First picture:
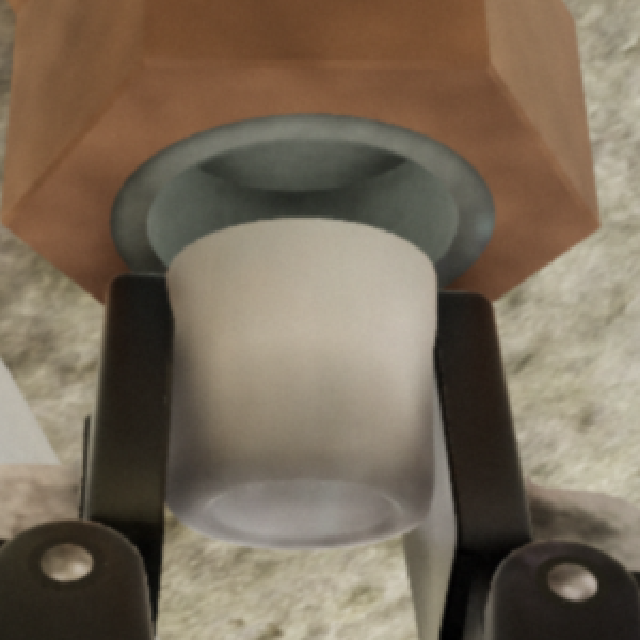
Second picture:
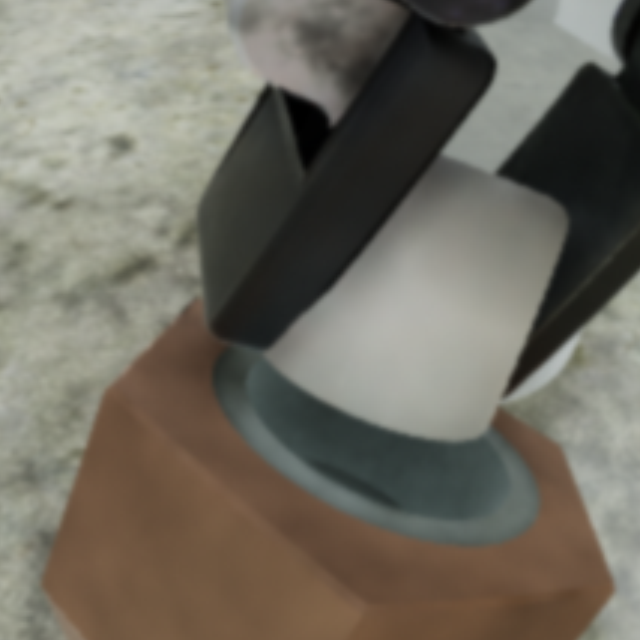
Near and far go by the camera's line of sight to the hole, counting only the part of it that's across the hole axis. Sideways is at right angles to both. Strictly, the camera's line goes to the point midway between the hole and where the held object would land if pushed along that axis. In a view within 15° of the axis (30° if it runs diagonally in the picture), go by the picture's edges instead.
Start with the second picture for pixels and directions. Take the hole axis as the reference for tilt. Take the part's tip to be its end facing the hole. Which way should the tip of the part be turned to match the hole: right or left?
Left
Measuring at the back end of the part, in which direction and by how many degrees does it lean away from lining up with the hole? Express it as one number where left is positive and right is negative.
+2.5°
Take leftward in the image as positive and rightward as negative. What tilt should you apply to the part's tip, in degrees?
2.5°
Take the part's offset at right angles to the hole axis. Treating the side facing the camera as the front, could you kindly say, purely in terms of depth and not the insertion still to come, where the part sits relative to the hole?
Behind it
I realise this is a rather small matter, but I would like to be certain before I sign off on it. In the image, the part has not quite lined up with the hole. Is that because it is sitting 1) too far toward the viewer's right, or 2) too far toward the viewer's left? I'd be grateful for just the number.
2
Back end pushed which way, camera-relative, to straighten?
Toward the camera.
